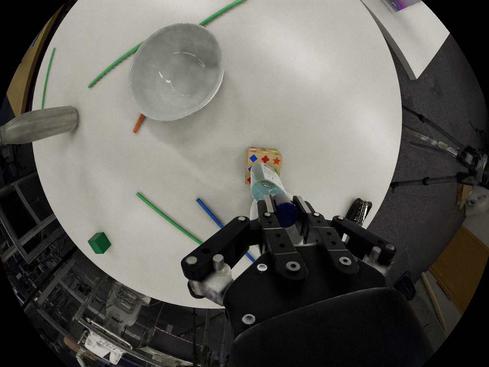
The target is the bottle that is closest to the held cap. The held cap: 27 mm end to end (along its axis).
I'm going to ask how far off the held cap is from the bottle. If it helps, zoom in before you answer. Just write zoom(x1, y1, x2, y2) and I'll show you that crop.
zoom(230, 150, 330, 250)
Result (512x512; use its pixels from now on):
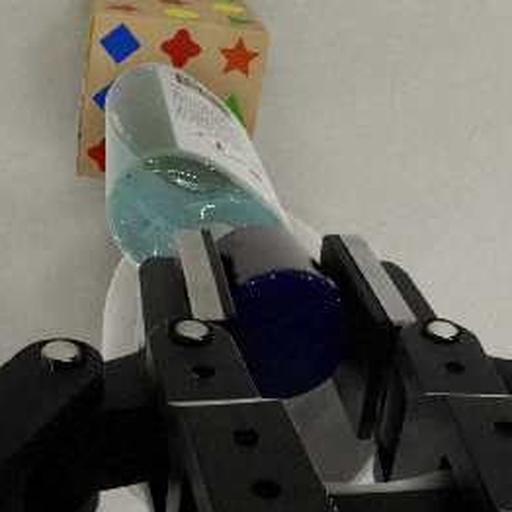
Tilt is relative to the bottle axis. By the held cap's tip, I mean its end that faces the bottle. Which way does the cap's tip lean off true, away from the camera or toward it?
Away
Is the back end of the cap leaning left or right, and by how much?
Right, 3°
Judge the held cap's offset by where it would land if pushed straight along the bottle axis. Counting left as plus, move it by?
7.2 mm
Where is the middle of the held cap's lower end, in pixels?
[255, 282]
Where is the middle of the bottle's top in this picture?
[210, 254]
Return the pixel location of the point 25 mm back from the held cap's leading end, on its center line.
[281, 335]
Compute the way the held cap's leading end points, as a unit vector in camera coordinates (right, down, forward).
[0.01, -0.24, 0.97]
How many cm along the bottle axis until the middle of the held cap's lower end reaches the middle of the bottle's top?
1.91 cm
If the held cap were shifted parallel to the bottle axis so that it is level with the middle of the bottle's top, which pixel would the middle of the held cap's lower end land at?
[241, 240]
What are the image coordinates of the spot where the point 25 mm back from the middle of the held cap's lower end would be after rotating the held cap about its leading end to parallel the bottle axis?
[278, 349]
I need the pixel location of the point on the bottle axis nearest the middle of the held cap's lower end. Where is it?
[221, 297]
